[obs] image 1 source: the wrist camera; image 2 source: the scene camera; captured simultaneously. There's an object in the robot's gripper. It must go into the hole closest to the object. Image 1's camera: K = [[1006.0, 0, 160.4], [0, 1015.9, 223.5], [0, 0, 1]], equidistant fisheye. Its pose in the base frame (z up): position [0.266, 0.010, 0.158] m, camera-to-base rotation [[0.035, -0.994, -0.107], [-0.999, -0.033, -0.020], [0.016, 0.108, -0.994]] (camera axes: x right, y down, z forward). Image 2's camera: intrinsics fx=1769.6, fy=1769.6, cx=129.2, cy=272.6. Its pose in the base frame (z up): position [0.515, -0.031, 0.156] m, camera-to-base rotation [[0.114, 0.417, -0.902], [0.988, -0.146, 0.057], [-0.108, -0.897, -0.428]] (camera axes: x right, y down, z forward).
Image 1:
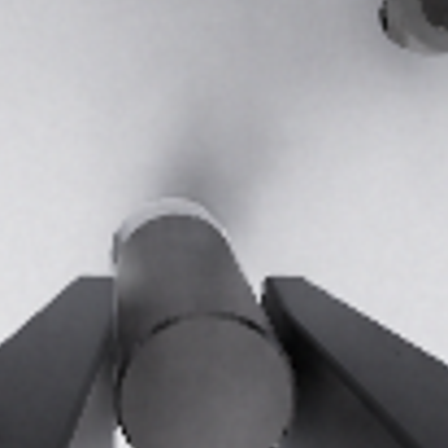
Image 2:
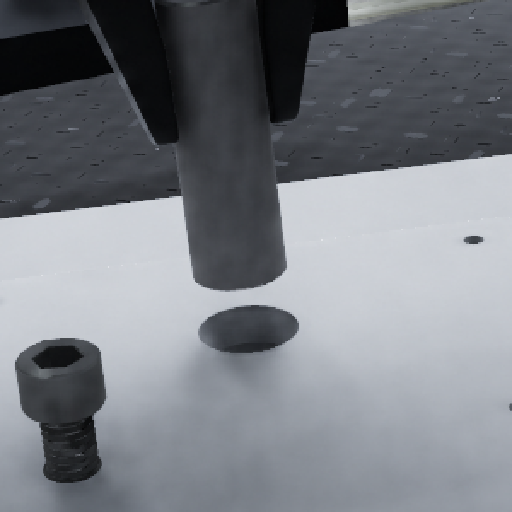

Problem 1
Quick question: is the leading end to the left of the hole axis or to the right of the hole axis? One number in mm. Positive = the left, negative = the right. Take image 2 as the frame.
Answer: 0.5
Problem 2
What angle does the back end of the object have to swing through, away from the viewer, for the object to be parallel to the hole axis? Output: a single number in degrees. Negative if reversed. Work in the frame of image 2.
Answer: -4
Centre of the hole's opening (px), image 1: [170, 258]
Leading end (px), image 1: [175, 272]
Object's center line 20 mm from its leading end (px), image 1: [185, 312]
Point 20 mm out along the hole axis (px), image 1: [174, 280]
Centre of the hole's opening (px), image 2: [248, 328]
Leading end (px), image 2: [240, 273]
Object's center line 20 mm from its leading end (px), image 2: [225, 162]
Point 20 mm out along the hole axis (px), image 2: [238, 222]
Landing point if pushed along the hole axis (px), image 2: [245, 327]
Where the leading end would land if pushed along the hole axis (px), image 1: [173, 261]
